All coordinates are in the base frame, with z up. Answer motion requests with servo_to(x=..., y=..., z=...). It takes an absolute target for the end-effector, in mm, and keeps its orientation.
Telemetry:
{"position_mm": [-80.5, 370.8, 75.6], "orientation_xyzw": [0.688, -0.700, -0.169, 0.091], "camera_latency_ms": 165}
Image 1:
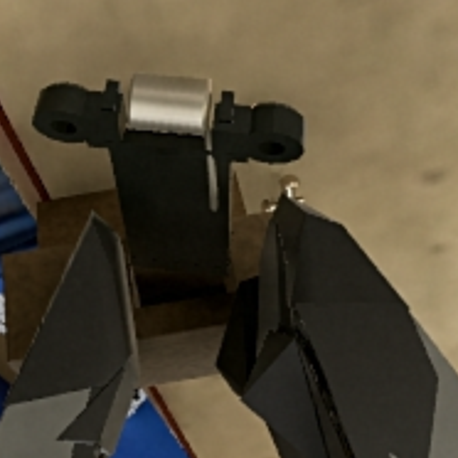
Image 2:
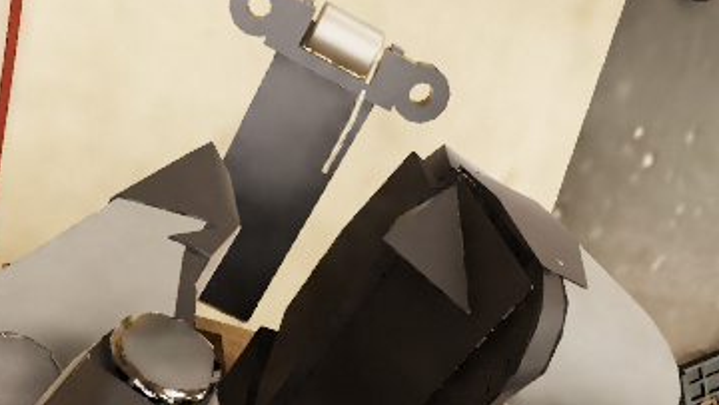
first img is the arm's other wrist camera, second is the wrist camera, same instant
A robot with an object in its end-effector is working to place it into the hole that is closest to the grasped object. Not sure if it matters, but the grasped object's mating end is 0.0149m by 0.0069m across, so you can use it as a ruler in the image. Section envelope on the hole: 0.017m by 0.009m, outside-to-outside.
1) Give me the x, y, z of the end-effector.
[-80.5, 370.8, 75.6]

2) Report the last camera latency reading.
165 ms

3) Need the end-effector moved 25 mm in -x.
servo_to(x=-105.5, y=370.8, z=75.6)
